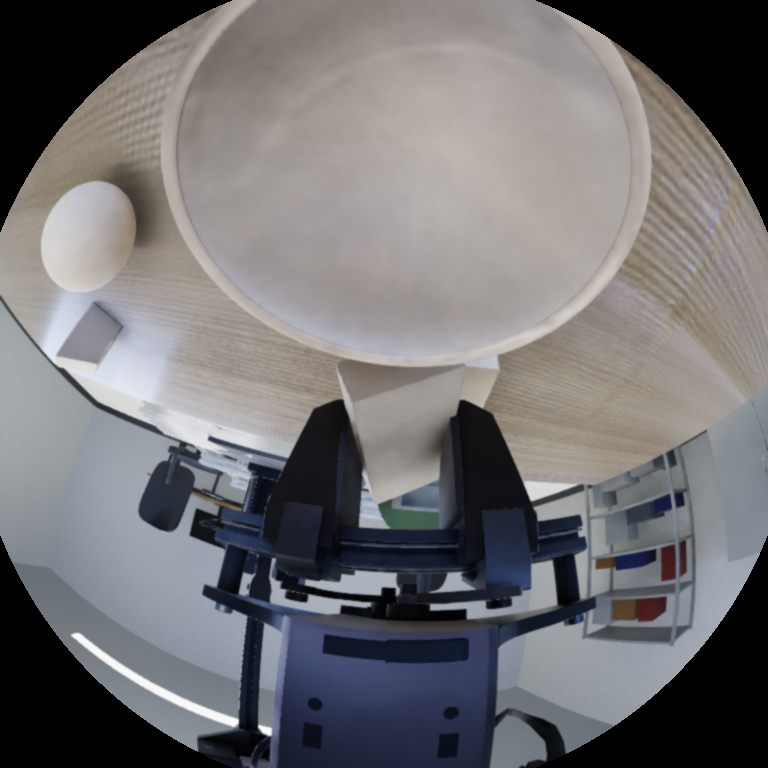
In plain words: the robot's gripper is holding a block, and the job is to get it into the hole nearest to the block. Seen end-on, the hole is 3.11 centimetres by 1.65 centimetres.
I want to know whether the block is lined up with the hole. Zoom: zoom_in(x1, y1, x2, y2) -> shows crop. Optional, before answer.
zoom_in(260, 310, 500, 550)
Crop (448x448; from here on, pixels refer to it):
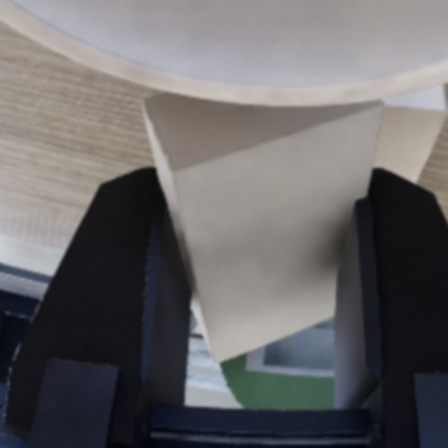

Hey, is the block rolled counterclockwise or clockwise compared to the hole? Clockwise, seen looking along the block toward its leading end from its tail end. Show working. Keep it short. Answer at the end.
Across its leading end, its midline runs from [202, 335] to [325, 287]
Matched to the hole, that would run from [199, 305] to [332, 316]
So it's rolled about 30° counterclockwise
Final answer: Counterclockwise

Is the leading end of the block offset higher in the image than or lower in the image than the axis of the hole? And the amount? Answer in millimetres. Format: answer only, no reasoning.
0.3 mm lower

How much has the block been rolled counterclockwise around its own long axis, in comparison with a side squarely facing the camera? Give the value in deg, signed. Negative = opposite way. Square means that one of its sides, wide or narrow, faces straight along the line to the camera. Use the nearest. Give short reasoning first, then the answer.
Across its leading end, its midline runs from [202, 335] to [325, 287]
Square to the camera, that would run from [198, 312] to [332, 309]
So it's rolled about 23° counterclockwise
Final answer: +23

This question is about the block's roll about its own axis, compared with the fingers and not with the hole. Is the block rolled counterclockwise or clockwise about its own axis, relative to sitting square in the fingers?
Counterclockwise

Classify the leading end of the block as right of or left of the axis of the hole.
Left

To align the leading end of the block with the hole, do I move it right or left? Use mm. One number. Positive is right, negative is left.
+13.7

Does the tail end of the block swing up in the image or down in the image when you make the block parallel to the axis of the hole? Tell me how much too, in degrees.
12° down

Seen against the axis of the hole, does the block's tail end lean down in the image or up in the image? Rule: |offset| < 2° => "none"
Up
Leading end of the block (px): [265, 311]
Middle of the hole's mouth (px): [317, 341]
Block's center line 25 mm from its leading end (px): [264, 249]
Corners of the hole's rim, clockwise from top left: [265, 309], [373, 316], [371, 372], [259, 364]
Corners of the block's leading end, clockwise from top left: [190, 307], [310, 262], [341, 313], [214, 365]
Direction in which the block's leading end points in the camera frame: [0.06, 0.71, 0.70]

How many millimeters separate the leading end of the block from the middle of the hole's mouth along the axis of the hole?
Can't tell exactly from nearly end-on: about 25 to 41 mm. A side view would settle it.
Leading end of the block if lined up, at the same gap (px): [328, 307]
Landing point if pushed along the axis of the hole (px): [269, 344]
